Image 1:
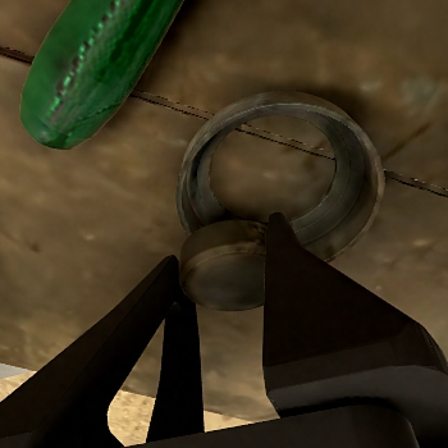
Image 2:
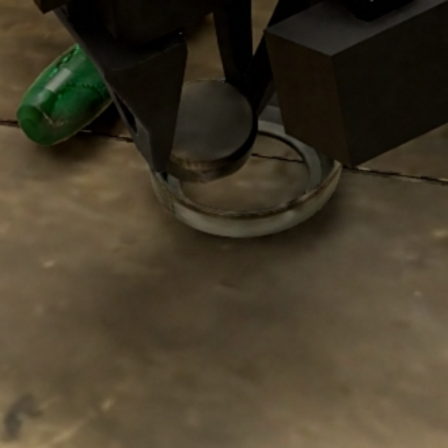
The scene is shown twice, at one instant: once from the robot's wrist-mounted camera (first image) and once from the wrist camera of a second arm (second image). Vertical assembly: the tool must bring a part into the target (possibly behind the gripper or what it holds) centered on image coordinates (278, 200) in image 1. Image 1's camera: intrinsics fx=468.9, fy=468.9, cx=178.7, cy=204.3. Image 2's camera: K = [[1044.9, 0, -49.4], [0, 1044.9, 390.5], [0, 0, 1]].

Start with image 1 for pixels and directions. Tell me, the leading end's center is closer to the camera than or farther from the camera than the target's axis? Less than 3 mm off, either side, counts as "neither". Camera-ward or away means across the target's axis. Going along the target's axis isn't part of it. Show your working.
Image 1: leading end at (232, 253), target at (278, 200)
Image 2: leading end at (202, 140), target at (244, 140)
Let g be the gap along the axis, d the offset away from image 1's camera, and s the offset to the right in image 1
s ≈ -16.0 mm
In image 1 it looks 12.3 mm out along the axis: 0.56 g + 0.83 d + 0.08 s = 12.3
In image 2 it looks 0.3 mm out along the axis: 0.71 g - 0.68 d + 0.22 s = 0.3
Solving: g = 12.8 mm, d = 7.7 mm
Final answer: farther

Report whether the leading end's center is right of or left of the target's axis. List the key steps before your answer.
Leading end at (232, 253), target at (278, 200)
Gap along the axis ≈ 12.8 mm
Pushed straight in, it lands at (230, 228)
Its miss has a component of 51.8 px left
Scale that way ≈ 3.23 px/mm
Offset = 51.8 / 3.23 = 16.0 mm
Final answer: left

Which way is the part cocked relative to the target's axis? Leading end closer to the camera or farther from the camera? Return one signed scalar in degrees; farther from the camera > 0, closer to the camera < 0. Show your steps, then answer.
Leading end at (232, 253)
10 mm back along its center line: (235, 282)
If it were straight, that would be at (233, 276)
The difference has a component of 6.1 px farther from the camera
At about 2.67 px/mm, that's 6.1 / 2.67 = 2.3 mm
Its tail end leans asin(2.3 / 10) = 13° that way, so its leading end points closer to the camera
Final answer: -13
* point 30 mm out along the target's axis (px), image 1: (293, 264)
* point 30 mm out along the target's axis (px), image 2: (248, 68)
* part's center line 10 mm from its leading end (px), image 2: (204, 122)
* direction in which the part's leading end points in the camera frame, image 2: [0.15, 0.33, 0.93]
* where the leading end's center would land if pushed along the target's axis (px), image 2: (202, 169)

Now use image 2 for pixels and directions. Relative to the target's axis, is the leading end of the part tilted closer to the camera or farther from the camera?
farther

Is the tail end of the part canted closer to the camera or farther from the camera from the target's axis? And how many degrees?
12 degrees closer
